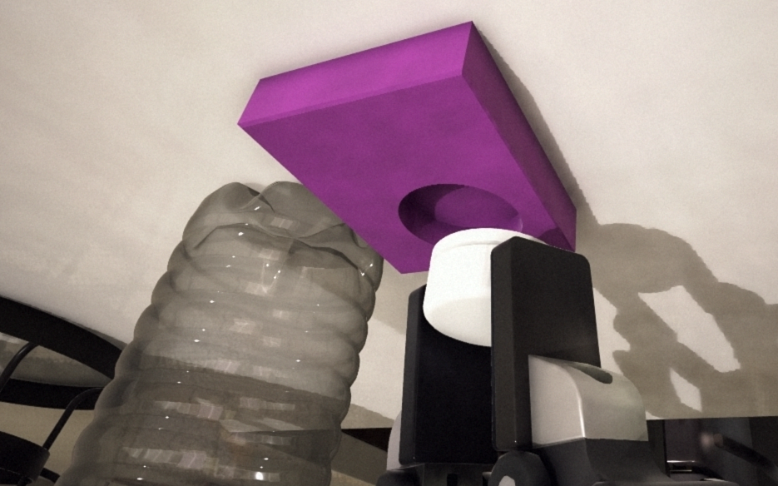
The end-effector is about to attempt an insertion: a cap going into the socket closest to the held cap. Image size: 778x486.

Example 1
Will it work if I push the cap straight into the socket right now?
Not yet. Move the cap 11.1 mm to the left and 25.2 mm further from the camera. Then slide it straight in.
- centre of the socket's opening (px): (460, 220)
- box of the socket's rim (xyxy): [398, 183, 522, 251]
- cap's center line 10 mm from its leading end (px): (492, 302)
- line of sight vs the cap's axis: 62°
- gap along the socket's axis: 25.2 mm
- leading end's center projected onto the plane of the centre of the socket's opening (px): (507, 175)
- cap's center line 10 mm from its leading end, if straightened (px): (492, 302)
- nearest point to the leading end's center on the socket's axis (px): (446, 301)
